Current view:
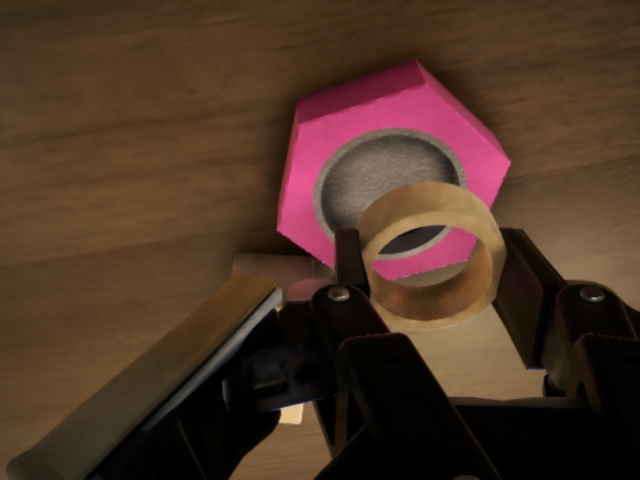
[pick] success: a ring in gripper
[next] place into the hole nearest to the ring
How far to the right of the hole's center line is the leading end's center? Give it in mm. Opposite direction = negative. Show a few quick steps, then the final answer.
Leading end at (422, 242), hole at (390, 198)
Gap along the axis ≈ 21.0 mm
Pushed straight in, it lands at (411, 203)
Its miss has a component of 19.7 px right
Scale that way ≈ 3.24 px/mm
Offset = 19.7 / 3.24 = 6.1 mm
Answer: 6.1
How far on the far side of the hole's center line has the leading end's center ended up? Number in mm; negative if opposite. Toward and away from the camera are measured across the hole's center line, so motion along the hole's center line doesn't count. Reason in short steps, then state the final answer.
Leading end at (422, 242), hole at (390, 198)
Gap along the axis ≈ 21.0 mm
Pushed straight in, it lands at (411, 203)
Its miss has a component of 9.7 px to the far side
Scale that way ≈ 2.69 px/mm
Offset = 9.7 / 2.69 = 3.6 mm
Answer: 3.6
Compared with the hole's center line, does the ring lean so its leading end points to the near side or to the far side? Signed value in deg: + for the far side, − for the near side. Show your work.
Leading end at (422, 242)
10 mm back along its center line: (428, 264)
If it were straight, that would be at (428, 264)
The difference has a component of 0.2 px to the far side
At about 2.86 px/mm, that's 0.2 / 2.86 = 0.1 mm
Its back end leans asin(0.1 / 10) = 1° that way, so its leading end points to the near side
Answer: -1
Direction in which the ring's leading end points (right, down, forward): [-0.01, -0.59, 0.81]
